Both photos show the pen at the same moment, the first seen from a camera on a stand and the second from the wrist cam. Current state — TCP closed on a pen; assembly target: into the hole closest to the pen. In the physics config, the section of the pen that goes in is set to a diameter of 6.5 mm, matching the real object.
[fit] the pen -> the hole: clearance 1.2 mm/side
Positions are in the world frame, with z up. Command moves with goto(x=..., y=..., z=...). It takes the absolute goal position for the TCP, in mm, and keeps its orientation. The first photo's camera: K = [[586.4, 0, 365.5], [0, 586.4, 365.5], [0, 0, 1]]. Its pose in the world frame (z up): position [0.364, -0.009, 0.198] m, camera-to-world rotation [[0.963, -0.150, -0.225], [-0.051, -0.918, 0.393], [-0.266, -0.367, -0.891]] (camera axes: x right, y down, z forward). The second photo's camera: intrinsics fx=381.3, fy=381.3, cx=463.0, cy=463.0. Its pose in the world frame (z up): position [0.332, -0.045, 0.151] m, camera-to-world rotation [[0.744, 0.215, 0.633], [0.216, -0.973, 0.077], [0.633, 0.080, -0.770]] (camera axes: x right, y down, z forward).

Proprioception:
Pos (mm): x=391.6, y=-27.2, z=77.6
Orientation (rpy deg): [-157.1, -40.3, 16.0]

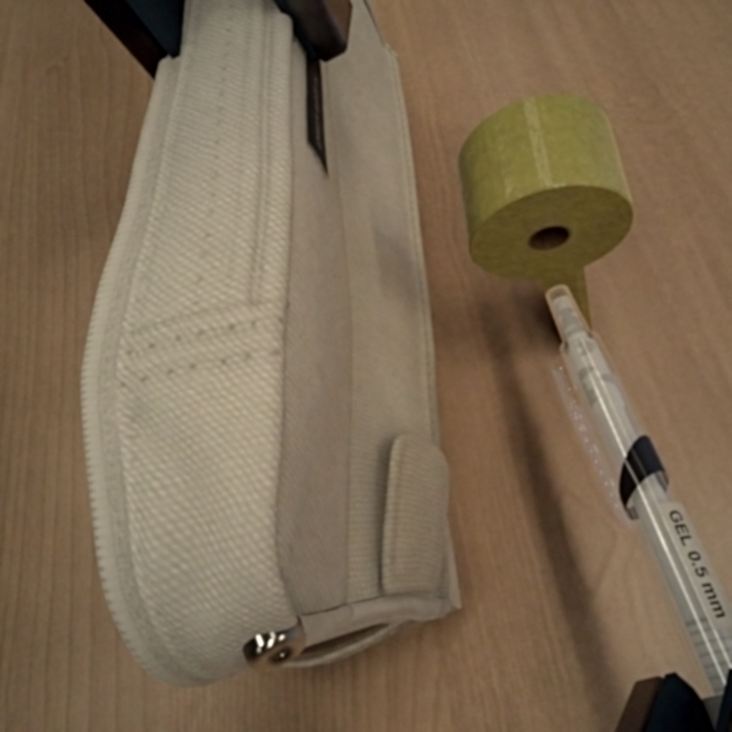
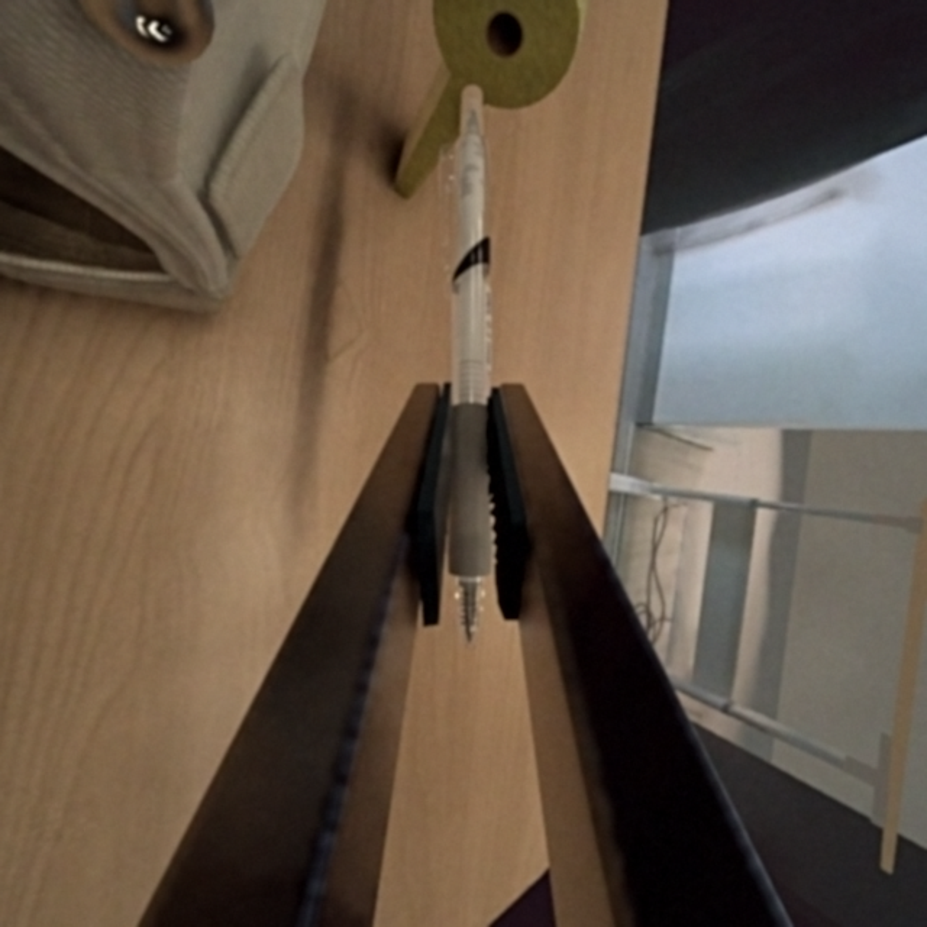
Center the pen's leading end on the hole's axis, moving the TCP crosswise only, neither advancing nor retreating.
goto(x=391.3, y=-27.2, z=88.0)
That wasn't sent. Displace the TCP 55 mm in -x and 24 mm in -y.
goto(x=336.6, y=-51.2, z=77.6)
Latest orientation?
[-157.1, -40.3, 16.0]
